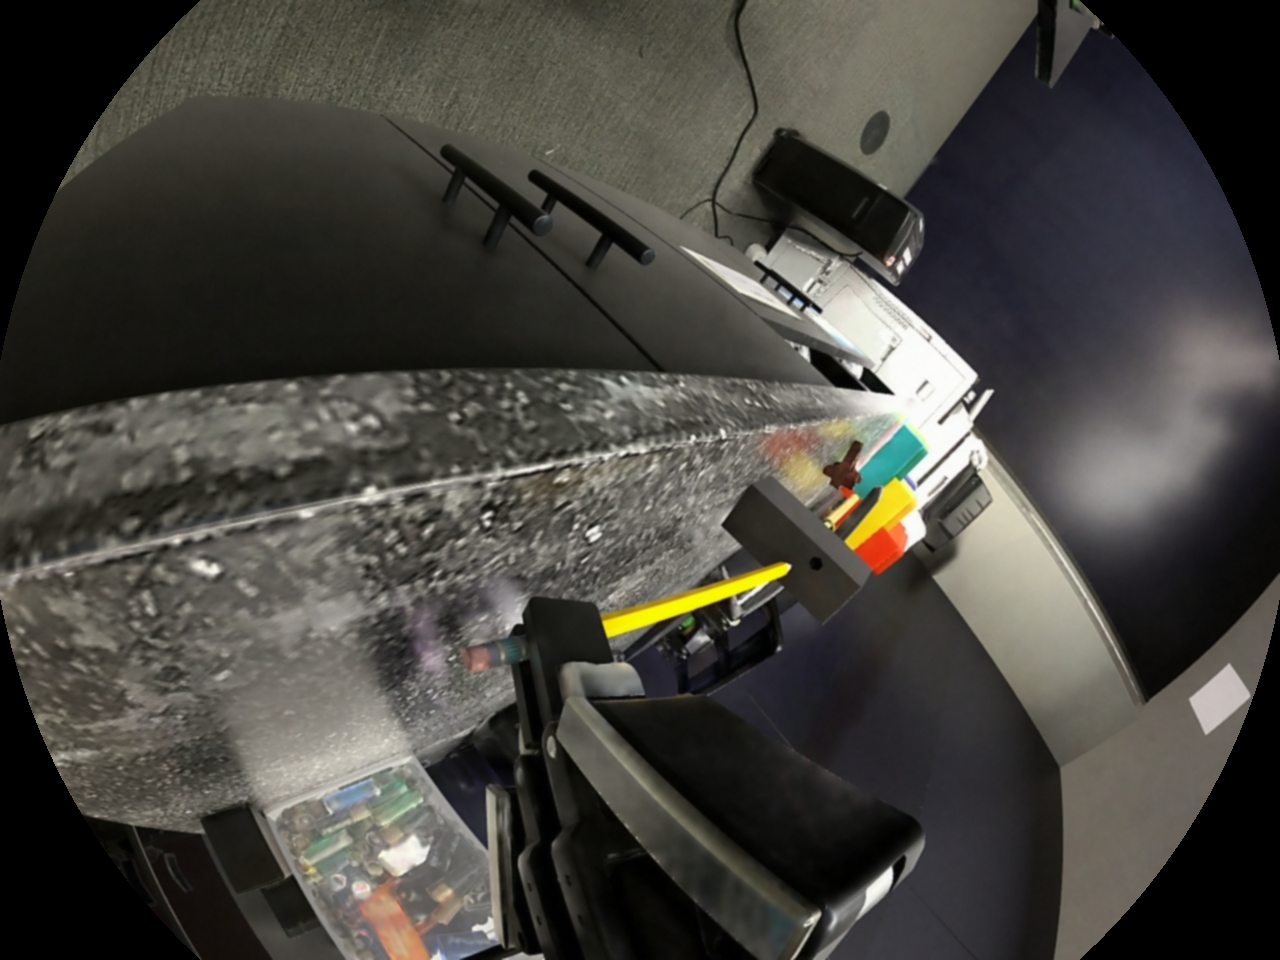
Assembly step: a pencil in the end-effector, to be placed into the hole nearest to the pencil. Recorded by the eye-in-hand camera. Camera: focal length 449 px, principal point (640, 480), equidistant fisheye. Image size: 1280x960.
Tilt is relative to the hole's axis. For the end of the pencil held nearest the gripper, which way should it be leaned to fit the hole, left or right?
right

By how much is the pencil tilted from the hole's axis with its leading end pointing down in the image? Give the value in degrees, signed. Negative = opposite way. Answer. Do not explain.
9

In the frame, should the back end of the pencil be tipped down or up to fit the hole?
down

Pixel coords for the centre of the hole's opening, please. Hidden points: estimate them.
(815, 563)

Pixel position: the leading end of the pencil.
(790, 565)

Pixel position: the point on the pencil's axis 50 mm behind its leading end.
(746, 581)

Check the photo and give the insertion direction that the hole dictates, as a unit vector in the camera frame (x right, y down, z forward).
[0.64, -0.16, 0.75]

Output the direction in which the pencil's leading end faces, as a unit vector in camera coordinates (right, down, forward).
[0.69, 0.01, 0.73]

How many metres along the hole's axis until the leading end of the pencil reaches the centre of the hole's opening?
0.0042 m

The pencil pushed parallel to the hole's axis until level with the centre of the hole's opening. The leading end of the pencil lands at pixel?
(792, 563)
